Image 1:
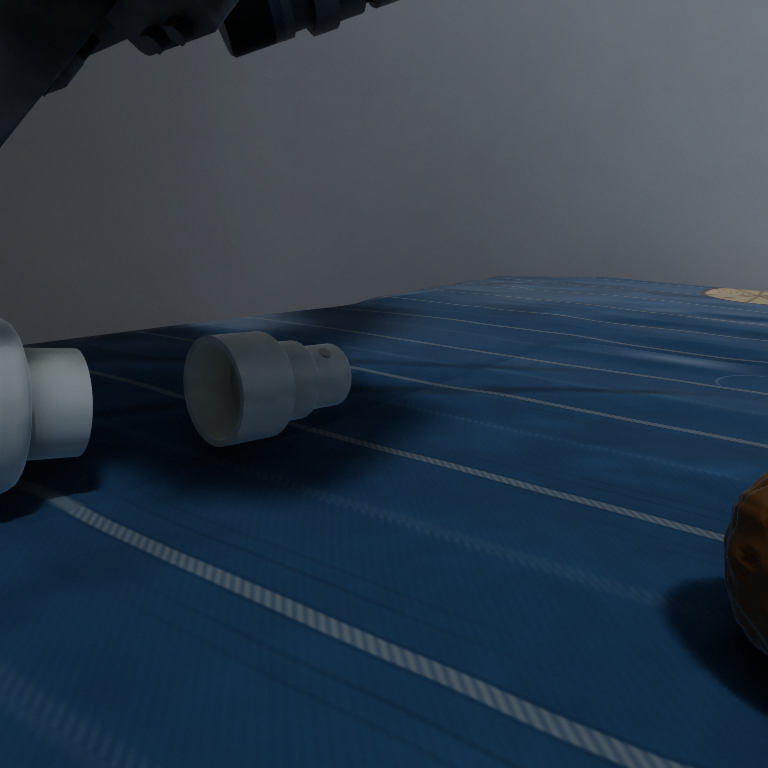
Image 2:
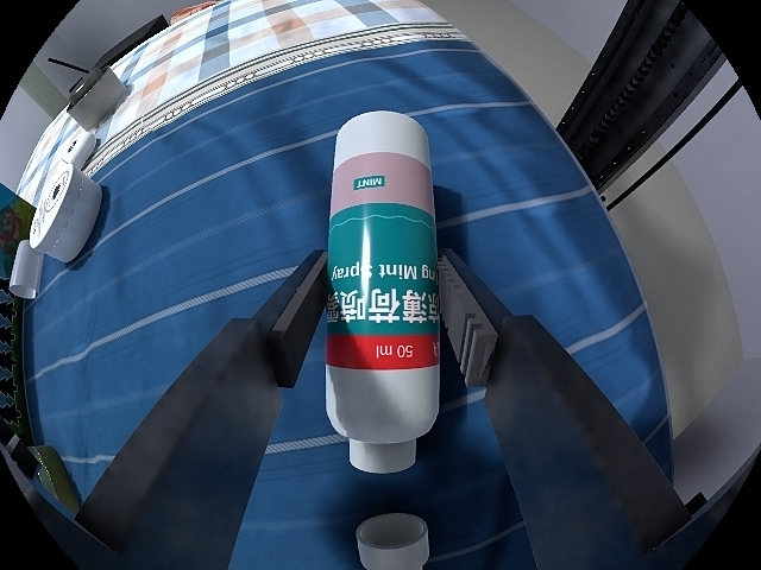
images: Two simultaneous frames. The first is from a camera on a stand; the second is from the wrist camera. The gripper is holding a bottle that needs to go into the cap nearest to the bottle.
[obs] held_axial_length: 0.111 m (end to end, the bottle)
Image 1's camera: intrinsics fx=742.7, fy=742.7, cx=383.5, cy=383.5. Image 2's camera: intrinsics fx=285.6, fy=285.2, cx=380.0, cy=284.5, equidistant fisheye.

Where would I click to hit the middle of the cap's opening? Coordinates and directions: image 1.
(212, 391)
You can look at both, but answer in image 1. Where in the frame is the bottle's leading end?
(75, 402)
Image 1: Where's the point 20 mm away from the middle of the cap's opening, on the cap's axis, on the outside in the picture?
(124, 404)
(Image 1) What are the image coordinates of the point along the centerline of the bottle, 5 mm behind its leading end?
(47, 403)
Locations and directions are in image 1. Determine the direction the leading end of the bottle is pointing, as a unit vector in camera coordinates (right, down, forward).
[0.78, -0.02, 0.63]
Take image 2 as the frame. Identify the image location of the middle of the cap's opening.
(391, 529)
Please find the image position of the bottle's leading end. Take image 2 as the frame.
(382, 458)
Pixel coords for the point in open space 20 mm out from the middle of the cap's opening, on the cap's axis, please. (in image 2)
(386, 483)
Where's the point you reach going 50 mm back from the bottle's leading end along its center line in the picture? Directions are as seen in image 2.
(382, 302)
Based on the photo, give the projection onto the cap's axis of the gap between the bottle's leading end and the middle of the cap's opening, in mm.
30 mm
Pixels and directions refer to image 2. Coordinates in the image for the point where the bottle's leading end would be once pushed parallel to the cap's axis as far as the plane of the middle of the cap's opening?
(391, 532)
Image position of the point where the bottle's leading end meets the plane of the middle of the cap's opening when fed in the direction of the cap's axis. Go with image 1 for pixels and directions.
(212, 383)
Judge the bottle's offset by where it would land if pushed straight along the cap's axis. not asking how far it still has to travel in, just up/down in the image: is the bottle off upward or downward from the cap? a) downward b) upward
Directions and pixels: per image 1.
b
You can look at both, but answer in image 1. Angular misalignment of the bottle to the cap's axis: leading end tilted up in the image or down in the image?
Down
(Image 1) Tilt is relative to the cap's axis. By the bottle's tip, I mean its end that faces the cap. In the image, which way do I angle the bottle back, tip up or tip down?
Tip up
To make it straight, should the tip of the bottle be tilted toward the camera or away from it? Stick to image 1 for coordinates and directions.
The tip should be tilted 4° away from the camera.
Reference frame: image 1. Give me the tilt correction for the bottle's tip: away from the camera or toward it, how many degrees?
Away from the camera, 4°
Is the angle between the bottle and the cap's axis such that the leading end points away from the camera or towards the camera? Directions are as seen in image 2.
Away
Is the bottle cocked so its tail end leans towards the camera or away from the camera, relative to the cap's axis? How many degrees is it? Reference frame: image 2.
Towards, 5°
